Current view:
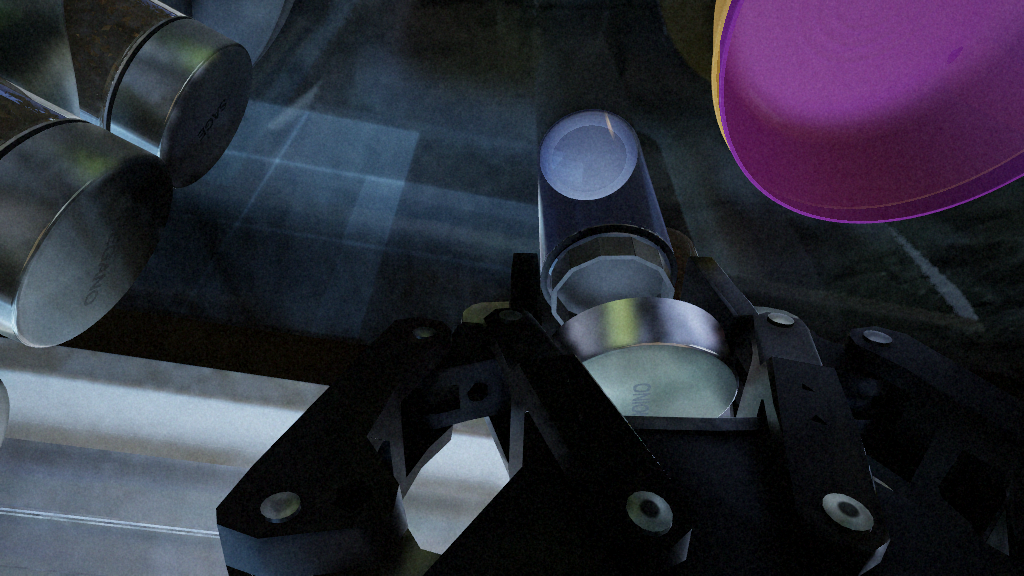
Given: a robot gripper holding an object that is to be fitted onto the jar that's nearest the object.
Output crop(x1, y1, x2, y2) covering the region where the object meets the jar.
crop(420, 60, 870, 510)
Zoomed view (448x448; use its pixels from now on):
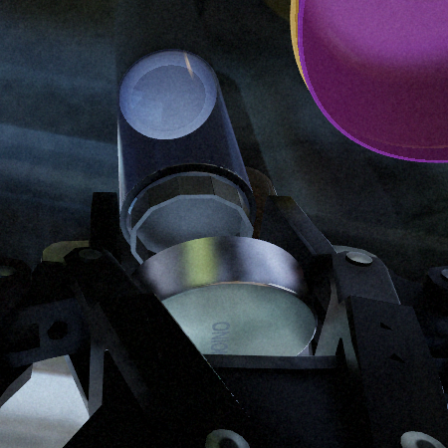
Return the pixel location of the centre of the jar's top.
[190, 240]
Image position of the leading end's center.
[211, 294]
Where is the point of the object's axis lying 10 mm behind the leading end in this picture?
[218, 329]
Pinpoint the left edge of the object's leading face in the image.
[124, 306]
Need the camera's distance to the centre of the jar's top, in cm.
17.5 cm
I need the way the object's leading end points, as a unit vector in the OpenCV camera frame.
[0.00, -0.74, 0.68]
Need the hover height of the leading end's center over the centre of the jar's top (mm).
34.2 mm
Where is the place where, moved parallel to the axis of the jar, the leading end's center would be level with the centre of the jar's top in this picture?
[195, 203]
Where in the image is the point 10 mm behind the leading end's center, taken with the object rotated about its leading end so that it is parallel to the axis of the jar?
[217, 327]
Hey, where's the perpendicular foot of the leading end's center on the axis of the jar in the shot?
[205, 331]
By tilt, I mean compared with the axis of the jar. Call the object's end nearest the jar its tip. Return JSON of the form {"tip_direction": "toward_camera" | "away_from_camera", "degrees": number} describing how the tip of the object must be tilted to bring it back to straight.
{"tip_direction": "away_from_camera", "degrees": 5.0}
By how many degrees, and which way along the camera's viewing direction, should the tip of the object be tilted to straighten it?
5.0° away from the camera
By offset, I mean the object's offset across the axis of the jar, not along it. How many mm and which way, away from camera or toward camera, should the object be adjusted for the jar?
14.7 mm away from the camera.
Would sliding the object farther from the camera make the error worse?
No
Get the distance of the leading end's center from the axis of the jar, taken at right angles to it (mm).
15.0 mm
